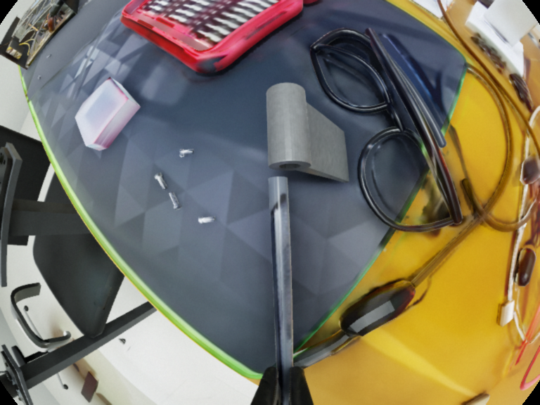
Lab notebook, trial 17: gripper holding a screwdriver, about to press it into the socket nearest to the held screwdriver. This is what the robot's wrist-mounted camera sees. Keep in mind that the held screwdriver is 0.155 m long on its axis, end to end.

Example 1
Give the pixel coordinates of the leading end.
[277, 178]
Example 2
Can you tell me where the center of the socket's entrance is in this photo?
[289, 166]
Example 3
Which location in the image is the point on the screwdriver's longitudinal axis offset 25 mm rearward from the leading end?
[280, 245]
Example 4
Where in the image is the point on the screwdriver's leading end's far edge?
[278, 179]
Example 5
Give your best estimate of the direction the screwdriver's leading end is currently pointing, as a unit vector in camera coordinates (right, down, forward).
[-0.04, -1.00, 0.08]
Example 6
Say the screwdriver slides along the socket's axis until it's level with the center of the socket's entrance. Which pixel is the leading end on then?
[277, 168]
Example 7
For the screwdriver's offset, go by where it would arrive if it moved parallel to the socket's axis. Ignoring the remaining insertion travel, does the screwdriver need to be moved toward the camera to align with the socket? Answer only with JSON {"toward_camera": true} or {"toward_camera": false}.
{"toward_camera": true}
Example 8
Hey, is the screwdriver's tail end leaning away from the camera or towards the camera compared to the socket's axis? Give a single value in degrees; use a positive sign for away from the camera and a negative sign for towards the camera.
0
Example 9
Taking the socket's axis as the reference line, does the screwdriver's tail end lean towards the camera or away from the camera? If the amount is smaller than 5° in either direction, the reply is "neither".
neither
